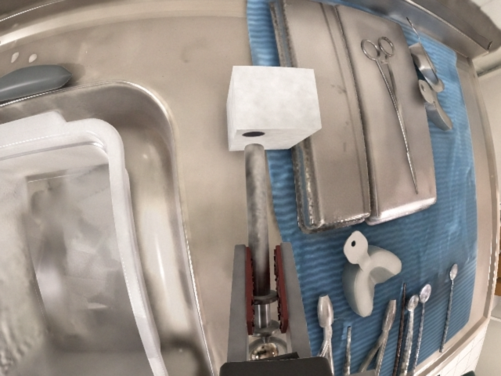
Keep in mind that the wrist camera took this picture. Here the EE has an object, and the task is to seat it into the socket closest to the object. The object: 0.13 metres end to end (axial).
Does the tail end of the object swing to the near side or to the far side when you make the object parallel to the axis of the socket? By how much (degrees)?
Far side, 5°
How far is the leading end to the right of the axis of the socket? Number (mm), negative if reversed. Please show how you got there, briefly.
Leading end at (254, 145), socket at (253, 134)
Gap along the axis ≈ 7.6 mm
Pushed straight in, it lands at (253, 130)
Its miss has a component of 0.3 px left
Scale that way ≈ 1.89 px/mm
Offset = 0.3 / 1.89 = 0.2 mm
So: -0.2
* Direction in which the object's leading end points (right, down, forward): [-0.06, -0.99, 0.11]
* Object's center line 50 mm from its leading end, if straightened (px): (260, 243)
